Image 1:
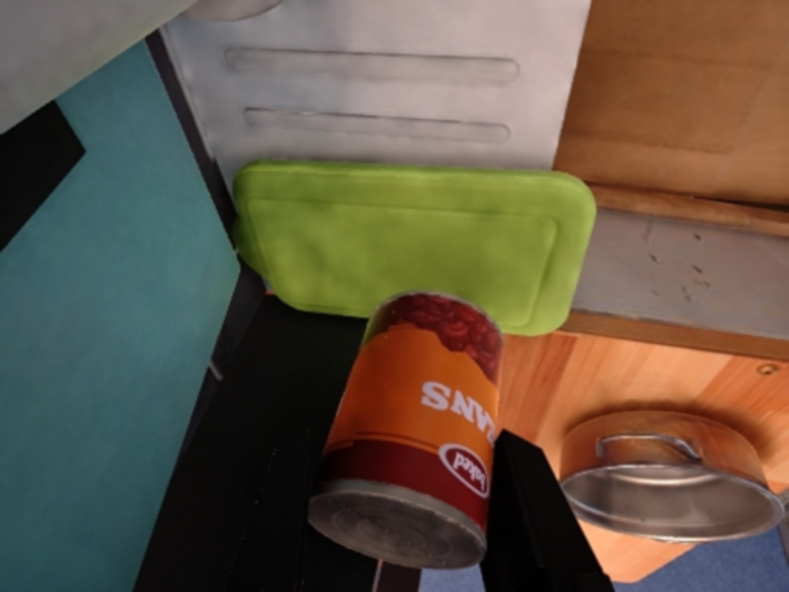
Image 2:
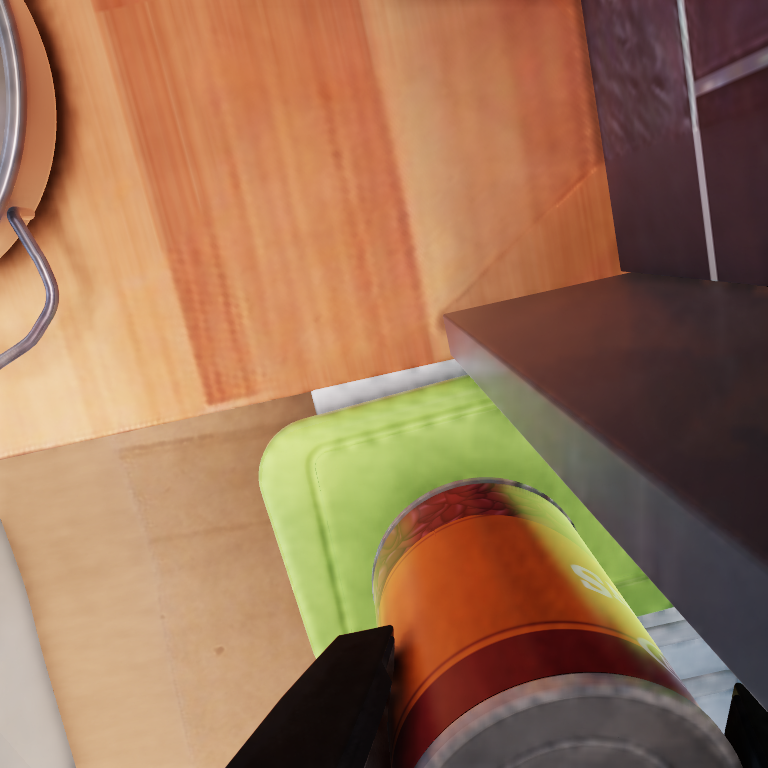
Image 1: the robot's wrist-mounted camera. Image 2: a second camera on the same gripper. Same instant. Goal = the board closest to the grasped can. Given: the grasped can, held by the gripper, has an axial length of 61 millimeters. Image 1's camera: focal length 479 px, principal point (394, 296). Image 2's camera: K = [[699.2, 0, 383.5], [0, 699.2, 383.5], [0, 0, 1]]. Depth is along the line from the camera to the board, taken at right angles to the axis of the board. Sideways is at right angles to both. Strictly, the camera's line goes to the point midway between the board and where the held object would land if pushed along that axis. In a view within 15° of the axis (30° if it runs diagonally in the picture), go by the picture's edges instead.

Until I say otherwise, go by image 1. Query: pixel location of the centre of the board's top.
(393, 264)
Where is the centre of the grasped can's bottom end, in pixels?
(434, 338)
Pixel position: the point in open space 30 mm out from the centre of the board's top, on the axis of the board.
(373, 330)
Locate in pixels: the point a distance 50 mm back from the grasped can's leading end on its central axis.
(401, 488)
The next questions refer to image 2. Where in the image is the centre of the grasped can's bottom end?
(478, 575)
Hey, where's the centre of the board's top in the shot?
(537, 509)
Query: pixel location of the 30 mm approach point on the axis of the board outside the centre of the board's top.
(574, 563)
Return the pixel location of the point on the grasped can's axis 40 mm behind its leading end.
(529, 714)
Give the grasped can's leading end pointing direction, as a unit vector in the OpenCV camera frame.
[-0.07, -0.27, 0.96]
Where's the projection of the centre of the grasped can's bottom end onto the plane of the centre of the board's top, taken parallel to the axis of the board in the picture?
(458, 521)
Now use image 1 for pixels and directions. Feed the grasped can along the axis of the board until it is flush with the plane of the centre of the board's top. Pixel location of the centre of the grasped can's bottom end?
(446, 274)
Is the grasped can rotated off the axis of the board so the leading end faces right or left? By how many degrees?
right, 1°
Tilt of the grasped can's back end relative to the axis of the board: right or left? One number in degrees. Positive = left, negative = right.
+1
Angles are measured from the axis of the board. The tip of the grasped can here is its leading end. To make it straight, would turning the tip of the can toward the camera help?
Yes
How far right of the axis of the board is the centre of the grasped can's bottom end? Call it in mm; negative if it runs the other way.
+19.7
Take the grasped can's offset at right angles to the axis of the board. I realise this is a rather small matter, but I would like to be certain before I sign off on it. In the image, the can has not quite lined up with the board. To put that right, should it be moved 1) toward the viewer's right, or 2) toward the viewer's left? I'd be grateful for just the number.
2
